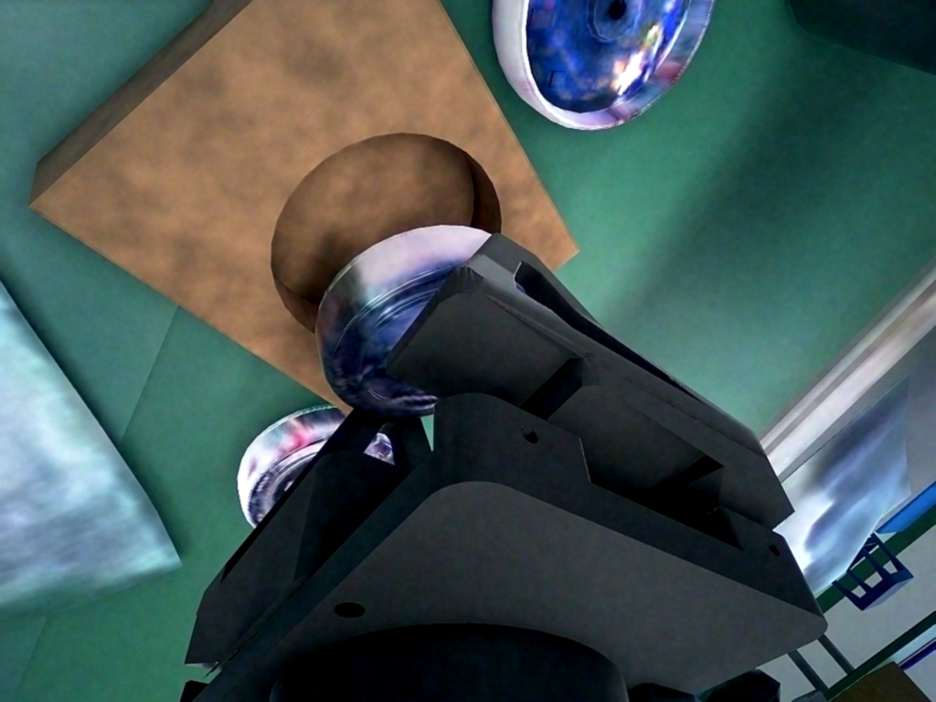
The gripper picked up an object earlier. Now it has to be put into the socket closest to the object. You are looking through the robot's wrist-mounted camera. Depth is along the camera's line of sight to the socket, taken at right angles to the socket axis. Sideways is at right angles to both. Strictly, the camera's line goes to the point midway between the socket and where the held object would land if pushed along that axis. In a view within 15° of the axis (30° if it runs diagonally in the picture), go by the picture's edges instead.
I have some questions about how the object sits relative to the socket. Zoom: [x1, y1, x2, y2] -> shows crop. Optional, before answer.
[120, 30, 650, 560]
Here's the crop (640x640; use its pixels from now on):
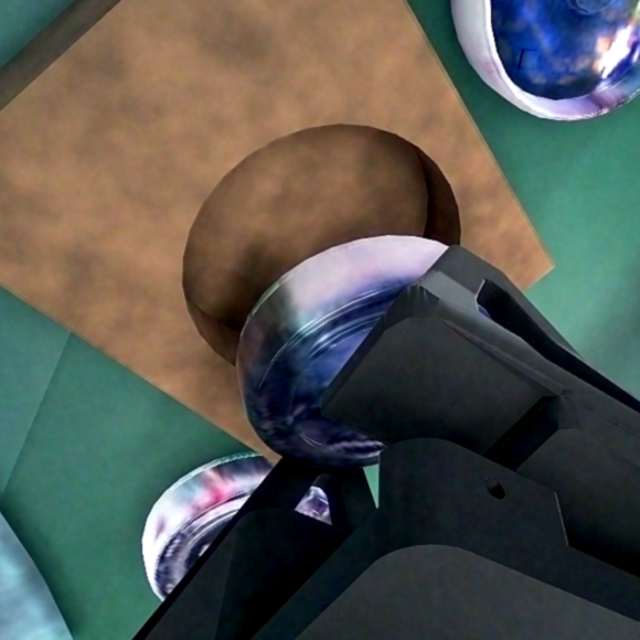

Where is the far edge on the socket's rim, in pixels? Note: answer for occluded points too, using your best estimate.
[387, 356]

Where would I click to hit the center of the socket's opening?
[331, 268]

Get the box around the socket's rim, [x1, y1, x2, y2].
[182, 125, 459, 383]

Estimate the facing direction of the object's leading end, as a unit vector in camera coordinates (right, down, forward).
[-0.32, -0.74, 0.59]

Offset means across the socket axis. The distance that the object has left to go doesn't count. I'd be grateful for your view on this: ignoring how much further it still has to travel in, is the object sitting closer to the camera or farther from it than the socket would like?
farther

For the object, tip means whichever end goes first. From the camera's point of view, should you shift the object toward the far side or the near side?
The near side

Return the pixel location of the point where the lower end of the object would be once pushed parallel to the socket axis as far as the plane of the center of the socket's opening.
[355, 319]

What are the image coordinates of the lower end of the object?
[367, 338]

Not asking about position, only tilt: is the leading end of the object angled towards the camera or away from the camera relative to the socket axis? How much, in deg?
6° towards

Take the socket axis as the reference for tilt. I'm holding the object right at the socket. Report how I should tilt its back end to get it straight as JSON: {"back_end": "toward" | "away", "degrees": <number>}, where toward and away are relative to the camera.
{"back_end": "toward", "degrees": 6}

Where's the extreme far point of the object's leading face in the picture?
[410, 399]

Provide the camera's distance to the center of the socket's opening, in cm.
17.0 cm

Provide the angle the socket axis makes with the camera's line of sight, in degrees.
36

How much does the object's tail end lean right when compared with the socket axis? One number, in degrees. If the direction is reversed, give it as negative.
-8

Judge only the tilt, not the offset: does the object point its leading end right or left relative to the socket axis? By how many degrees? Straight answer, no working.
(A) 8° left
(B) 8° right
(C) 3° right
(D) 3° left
B

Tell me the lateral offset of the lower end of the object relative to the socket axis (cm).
1.7
